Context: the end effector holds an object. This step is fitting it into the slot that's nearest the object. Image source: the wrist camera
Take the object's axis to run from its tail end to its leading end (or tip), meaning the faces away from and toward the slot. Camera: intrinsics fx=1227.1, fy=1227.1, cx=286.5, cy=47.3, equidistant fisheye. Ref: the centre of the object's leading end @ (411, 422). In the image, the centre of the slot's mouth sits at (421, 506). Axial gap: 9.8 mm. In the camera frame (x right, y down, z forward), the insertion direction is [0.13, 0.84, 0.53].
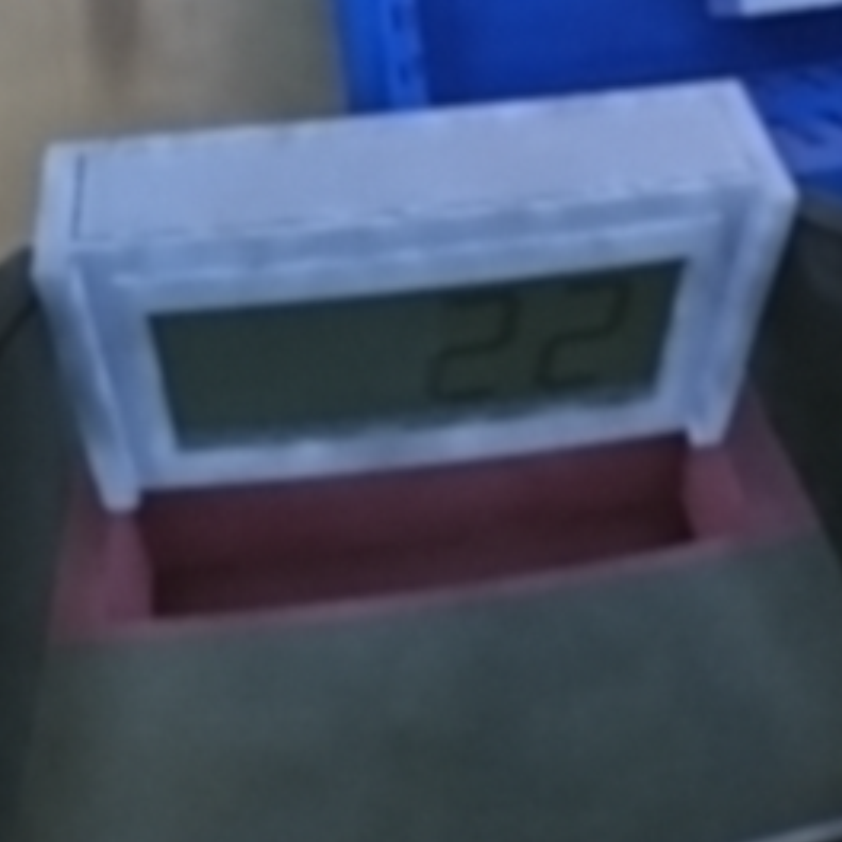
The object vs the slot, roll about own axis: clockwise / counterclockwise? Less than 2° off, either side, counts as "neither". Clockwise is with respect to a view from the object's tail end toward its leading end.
neither
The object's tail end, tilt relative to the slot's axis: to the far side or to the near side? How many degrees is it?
near side, 5.0°
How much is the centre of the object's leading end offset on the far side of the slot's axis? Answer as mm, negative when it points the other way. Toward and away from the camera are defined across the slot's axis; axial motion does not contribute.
3
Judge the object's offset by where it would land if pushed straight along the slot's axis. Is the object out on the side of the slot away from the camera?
Yes
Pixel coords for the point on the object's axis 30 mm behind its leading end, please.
(415, 201)
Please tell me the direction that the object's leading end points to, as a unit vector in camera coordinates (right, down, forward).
[0.06, 0.79, 0.60]
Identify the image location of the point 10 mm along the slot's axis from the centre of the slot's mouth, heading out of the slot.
(416, 445)
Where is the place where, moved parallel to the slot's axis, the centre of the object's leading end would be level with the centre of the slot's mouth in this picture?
(416, 483)
